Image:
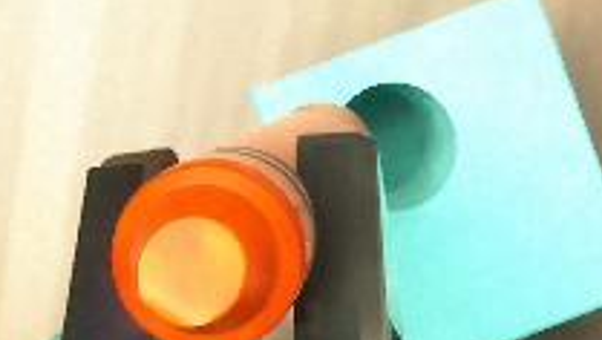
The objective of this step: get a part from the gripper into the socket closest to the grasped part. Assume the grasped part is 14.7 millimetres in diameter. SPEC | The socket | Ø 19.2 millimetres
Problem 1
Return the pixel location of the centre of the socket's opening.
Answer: x=393, y=147

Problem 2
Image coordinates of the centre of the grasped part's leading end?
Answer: x=323, y=151

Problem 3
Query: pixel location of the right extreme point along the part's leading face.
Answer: x=373, y=151

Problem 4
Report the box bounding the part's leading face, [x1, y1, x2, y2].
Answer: [274, 101, 373, 200]

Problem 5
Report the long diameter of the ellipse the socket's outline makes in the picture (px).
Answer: 130

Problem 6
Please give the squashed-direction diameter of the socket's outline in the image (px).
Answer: 127

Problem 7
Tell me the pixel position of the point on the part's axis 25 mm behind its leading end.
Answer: x=308, y=165

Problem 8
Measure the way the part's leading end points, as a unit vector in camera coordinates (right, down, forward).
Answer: [0.05, -0.12, 0.99]

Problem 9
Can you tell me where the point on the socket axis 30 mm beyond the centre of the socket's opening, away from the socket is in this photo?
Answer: x=417, y=154

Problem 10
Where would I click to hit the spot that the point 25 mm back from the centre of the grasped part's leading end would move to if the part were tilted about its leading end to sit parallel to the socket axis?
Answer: x=335, y=158

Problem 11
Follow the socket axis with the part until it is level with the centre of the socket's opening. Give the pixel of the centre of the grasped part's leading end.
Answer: x=321, y=150

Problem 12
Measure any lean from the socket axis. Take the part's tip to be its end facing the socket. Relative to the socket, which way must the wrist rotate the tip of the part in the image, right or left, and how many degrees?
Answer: Left, 8 degrees

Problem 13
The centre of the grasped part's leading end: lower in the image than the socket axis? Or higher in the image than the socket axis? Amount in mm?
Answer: 0 mm

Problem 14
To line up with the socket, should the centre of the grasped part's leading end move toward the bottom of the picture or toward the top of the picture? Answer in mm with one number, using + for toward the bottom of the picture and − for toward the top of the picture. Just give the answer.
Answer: 0

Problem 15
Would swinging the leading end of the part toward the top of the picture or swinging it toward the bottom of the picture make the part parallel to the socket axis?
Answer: Down

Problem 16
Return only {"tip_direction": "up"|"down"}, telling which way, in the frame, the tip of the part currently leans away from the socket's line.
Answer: {"tip_direction": "up"}

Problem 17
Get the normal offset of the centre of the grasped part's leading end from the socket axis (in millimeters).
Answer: 11
